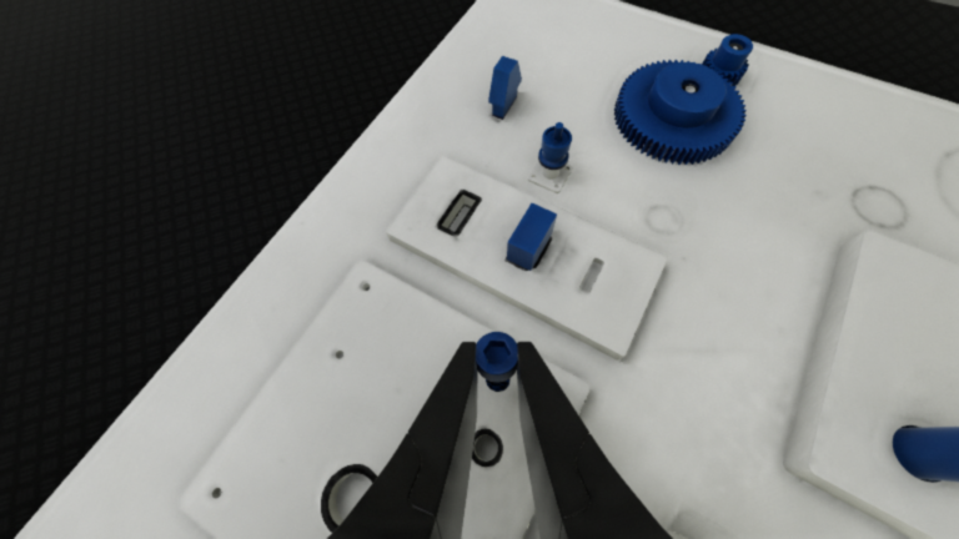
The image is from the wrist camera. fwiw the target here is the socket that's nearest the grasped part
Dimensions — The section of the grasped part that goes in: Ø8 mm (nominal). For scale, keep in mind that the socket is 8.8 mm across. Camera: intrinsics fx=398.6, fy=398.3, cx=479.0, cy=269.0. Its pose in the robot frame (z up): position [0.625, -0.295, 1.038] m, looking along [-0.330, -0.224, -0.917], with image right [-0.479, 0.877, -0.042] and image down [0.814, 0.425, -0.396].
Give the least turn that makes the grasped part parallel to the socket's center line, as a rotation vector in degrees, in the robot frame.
[-4, 7, 0]

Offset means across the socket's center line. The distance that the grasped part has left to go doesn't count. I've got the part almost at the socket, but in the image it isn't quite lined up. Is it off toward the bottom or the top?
top

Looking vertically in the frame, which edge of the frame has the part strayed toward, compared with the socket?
The top edge

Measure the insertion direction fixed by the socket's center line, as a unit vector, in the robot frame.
[0.00, 0.00, -1.00]

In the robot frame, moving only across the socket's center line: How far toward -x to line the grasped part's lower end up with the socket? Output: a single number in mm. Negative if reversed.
-21

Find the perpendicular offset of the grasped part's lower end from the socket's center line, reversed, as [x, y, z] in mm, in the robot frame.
[20.7, 5.9, 0.0]

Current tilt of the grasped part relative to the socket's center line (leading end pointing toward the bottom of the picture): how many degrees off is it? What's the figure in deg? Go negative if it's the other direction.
8

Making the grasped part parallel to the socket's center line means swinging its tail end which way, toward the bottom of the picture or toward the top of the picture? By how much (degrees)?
down, 8 degrees
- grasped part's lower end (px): (497, 380)
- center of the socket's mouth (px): (485, 447)
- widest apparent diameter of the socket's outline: 27 px
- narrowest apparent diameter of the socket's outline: 24 px
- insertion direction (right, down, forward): [0.04, 0.40, 0.92]
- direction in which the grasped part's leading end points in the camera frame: [0.05, 0.52, 0.85]
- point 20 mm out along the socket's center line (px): (484, 448)
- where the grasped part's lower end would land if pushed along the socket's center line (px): (497, 387)
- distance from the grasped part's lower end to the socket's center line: 22 mm
